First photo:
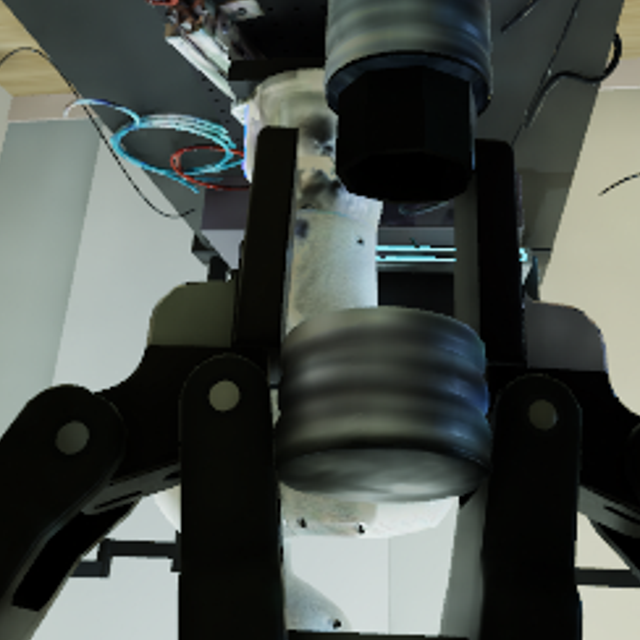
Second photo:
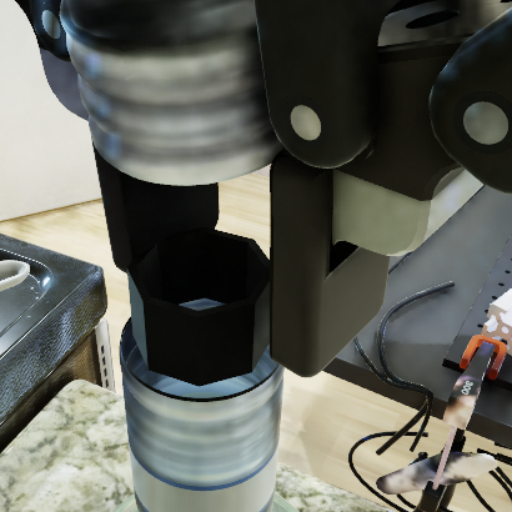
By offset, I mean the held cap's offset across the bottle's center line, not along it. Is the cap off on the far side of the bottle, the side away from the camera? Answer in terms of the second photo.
No
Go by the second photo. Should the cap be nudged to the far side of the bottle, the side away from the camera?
Yes
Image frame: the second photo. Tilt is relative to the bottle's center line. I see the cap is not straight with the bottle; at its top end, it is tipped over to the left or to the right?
It is tipped to the left.
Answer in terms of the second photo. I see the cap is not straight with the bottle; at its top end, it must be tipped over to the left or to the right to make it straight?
It must be tipped to the right.
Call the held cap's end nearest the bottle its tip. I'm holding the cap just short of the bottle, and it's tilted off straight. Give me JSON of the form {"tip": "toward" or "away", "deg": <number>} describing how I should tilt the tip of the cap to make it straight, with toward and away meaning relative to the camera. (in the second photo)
{"tip": "toward", "deg": 7.1}
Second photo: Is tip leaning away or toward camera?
away
